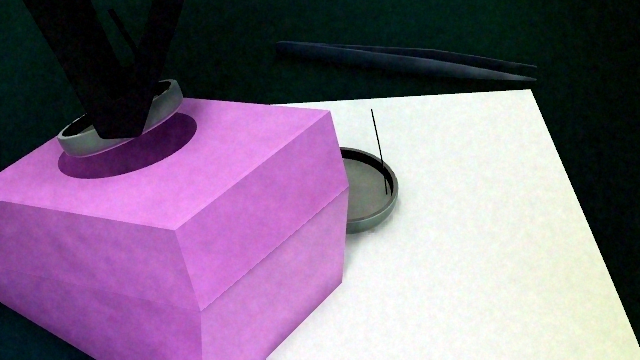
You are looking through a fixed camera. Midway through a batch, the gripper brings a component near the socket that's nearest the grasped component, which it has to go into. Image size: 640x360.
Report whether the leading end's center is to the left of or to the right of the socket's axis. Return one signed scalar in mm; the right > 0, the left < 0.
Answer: 1.6

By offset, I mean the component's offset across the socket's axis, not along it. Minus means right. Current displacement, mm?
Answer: -1.6 mm

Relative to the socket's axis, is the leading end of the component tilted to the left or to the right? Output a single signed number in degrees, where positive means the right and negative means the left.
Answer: 8

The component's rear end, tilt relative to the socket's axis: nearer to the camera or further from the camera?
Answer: further

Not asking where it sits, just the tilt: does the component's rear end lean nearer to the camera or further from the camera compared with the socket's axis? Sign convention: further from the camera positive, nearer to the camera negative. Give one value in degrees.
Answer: 11

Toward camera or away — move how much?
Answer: 6.5 mm away from the camera.

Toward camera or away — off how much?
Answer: 6.5 mm toward the camera.

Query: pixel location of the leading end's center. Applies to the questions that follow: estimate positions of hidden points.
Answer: [127, 130]

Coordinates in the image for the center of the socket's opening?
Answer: [127, 143]

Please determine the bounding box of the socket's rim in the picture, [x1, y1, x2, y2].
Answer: [57, 111, 196, 178]

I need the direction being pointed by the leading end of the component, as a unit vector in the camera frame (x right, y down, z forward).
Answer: [0.40, 0.87, 0.27]

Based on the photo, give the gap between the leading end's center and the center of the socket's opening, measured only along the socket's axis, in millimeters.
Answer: 7.7 mm

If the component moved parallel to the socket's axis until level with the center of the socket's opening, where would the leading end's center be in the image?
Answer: [133, 148]

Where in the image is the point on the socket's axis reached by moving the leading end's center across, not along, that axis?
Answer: [121, 125]

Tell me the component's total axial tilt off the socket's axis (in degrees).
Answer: 14°
